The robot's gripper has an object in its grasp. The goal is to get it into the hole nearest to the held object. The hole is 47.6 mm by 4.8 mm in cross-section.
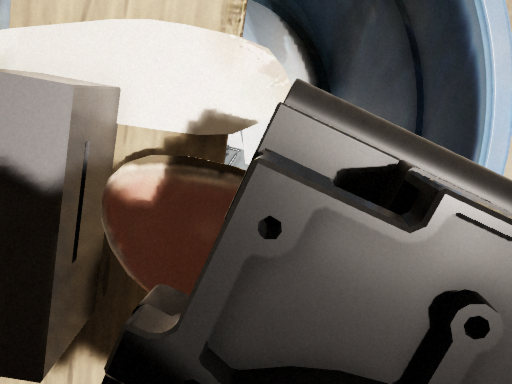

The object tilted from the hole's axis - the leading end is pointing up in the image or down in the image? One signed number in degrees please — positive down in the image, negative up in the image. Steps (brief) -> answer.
Leading end at (106, 185)
30 mm back along its center line: (184, 231)
If it were straight, that would be at (197, 201)
The difference has a component of 31.1 px down in the image
At about 3.09 px/mm, that's 31.1 / 3.09 = 10.1 mm
Its rear end leans asin(10.1 / 30) = 20° that way, so its leading end points up in the image
Final answer: -20
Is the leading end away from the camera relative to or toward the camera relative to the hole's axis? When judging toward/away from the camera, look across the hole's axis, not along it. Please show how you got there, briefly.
Leading end at (106, 185), hole at (80, 202)
Gap along the axis ≈ 15.1 mm
Pushed straight in, it lands at (60, 177)
Its miss has a component of 24.2 px toward the camera
Scale that way ≈ 0.96 px/mm
Offset = 24.2 / 0.96 = 25.2 mm
Final answer: Toward
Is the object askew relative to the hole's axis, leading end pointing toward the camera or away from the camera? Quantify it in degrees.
Away, 8°
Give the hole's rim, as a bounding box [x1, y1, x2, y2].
[71, 139, 90, 263]
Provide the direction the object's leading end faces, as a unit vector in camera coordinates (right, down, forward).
[-0.87, -0.49, 0.13]
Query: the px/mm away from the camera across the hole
0.8
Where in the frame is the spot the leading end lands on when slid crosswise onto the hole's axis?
(120, 209)
